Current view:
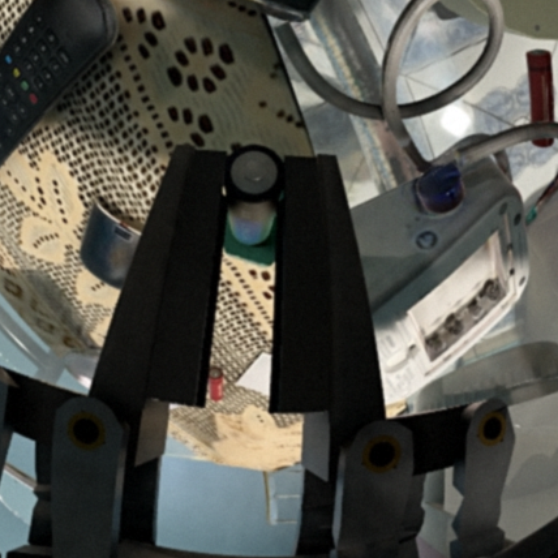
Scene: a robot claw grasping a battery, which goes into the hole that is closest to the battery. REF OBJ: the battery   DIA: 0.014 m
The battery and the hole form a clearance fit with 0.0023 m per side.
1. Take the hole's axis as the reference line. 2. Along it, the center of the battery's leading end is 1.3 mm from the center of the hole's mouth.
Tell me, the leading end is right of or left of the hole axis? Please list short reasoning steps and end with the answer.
Leading end at (250, 225), hole at (259, 221)
Gap along the axis ≈ 1.3 mm
Pushed straight in, it lands at (250, 226)
Its miss has a component of 8.4 px left
Scale that way ≈ 2.82 px/mm
Offset = 8.4 / 2.82 = 3.0 mm
Answer: Left
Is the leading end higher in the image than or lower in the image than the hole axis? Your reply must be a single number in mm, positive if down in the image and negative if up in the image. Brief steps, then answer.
Leading end at (250, 225), hole at (259, 221)
Gap along the axis ≈ 1.3 mm
Pushed straight in, it lands at (250, 226)
Its miss has a component of 4.7 px down in the image
Scale that way ≈ 2.78 px/mm
Offset = 4.7 / 2.78 = 1.7 mm
Answer: 1.7
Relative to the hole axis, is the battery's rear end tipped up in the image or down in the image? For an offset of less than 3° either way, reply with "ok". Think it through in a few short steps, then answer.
Leading end at (250, 225)
50 mm back along its center line: (254, 169)
If it were straight, that would be at (252, 193)
The difference has a component of 23.7 px up in the image
At about 4.54 px/mm, that's 23.7 / 4.54 = 5.2 mm
Its rear end leans asin(5.2 / 50) = 6° that way, so its leading end points down in the image
Answer: Up
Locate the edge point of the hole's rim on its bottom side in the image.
(259, 247)
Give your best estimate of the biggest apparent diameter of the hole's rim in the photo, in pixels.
52 px
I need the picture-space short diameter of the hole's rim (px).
51 px
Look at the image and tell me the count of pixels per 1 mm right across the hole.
2.8
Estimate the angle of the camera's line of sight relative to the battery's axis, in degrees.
14°
